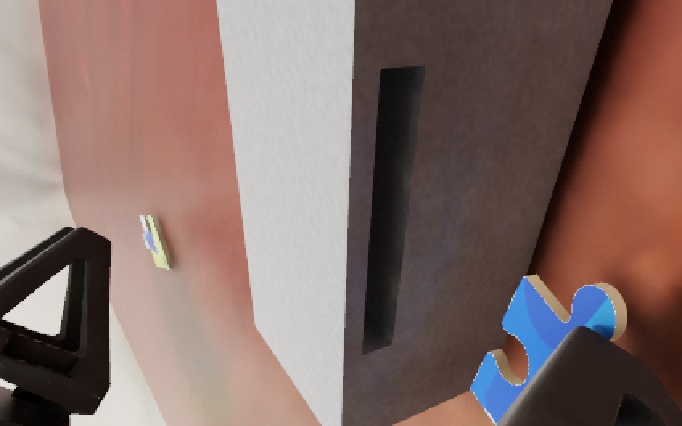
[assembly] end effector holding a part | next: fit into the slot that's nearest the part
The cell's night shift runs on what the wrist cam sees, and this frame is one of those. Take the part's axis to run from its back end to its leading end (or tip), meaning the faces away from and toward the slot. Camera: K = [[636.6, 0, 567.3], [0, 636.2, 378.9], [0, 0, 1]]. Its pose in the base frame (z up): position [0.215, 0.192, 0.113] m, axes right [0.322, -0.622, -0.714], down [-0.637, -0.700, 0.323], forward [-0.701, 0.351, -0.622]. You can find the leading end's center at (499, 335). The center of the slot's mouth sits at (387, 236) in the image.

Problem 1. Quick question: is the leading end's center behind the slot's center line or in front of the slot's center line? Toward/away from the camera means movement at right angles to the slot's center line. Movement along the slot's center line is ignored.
behind
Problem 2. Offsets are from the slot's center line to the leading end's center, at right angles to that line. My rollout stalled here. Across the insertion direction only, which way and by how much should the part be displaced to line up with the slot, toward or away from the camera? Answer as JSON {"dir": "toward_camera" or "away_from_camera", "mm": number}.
{"dir": "toward_camera", "mm": 21}
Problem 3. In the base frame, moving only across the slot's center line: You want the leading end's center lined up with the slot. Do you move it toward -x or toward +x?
+x
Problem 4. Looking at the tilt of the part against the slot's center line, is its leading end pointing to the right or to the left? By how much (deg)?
3.5° right
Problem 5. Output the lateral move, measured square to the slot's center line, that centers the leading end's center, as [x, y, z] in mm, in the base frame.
[14.3, 0.0, 15.8]
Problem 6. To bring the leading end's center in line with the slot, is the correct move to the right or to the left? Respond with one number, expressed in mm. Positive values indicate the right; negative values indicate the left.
-3
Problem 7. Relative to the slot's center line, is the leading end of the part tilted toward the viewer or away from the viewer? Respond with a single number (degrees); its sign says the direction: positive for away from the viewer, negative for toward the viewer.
-0.2
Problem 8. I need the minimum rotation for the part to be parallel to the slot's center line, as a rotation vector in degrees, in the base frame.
[3, 0, 2]
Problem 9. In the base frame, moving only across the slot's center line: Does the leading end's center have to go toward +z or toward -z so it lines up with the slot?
+z
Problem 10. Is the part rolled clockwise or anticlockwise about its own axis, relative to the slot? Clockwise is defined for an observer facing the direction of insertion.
clockwise
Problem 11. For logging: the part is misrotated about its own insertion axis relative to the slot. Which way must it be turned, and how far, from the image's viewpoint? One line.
counterclockwise 7.4 degrees
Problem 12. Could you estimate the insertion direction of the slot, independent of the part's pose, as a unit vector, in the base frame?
[0.00, 1.00, 0.00]
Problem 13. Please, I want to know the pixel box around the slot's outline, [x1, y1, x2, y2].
[361, 64, 425, 355]
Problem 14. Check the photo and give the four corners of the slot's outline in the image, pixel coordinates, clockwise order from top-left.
(380, 68), (425, 64), (392, 344), (361, 355)
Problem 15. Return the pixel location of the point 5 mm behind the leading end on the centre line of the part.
(515, 356)
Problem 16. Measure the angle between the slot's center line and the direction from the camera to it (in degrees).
50.0
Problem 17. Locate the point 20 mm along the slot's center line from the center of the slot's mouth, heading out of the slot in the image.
(461, 324)
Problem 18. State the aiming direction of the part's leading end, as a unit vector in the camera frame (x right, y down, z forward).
[-0.58, -0.74, 0.35]
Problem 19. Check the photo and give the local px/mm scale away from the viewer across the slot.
4.5
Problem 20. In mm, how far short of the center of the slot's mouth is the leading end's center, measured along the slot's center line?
14 mm
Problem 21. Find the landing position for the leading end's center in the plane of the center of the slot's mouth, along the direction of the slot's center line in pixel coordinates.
(454, 283)
